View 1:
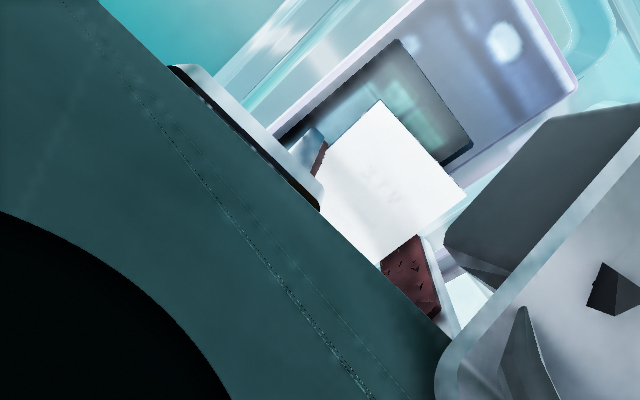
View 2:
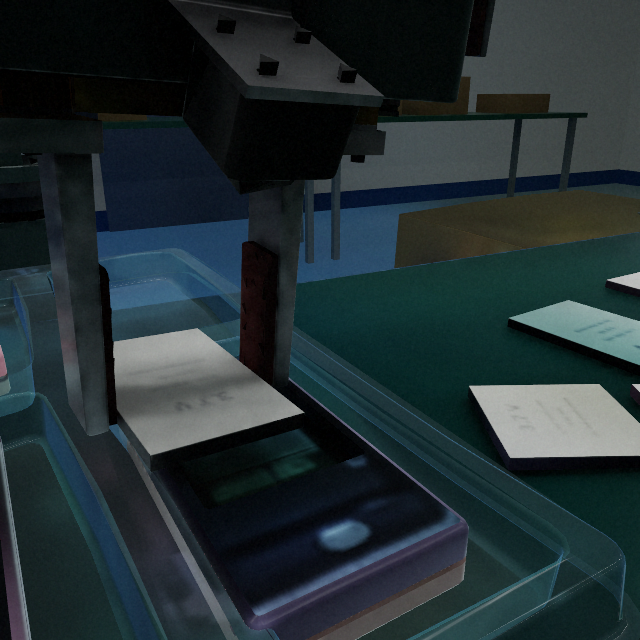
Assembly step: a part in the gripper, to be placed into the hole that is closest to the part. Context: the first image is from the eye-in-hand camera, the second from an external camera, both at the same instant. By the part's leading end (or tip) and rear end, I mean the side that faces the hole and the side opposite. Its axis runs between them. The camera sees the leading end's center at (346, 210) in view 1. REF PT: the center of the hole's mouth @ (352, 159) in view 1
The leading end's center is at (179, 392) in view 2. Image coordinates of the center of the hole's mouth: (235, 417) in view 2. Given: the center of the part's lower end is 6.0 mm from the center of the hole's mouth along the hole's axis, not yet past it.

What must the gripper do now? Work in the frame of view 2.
Tilt the part's rear end 4° left, pivoting on its leading end. Roll it 4° clockwise, as seen from its rear end. Shift the part 15.1 mm right and 7.5 mm closer to the camera. Then slide it straight in.

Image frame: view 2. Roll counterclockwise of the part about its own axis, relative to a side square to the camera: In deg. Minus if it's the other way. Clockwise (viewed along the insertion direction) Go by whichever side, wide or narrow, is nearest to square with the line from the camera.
23

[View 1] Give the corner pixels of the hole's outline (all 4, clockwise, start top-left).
(239, 171), (397, 34), (476, 145), (318, 252)

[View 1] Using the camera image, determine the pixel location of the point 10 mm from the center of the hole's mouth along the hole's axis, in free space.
(351, 169)

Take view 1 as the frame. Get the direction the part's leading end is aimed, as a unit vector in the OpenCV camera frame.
[0.12, -0.37, 0.92]

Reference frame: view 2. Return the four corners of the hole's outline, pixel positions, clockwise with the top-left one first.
(126, 387), (253, 357), (368, 453), (205, 512)

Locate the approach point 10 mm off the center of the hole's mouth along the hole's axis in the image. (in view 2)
(233, 386)

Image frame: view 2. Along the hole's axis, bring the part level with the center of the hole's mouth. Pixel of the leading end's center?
(181, 410)

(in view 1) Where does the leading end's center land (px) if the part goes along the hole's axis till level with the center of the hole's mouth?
(347, 202)

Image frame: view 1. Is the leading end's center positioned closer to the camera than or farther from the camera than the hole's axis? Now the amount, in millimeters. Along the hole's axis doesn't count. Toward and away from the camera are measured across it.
16.8 mm farther

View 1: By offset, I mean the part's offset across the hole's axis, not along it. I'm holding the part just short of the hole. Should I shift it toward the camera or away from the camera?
I should shift it toward the camera.
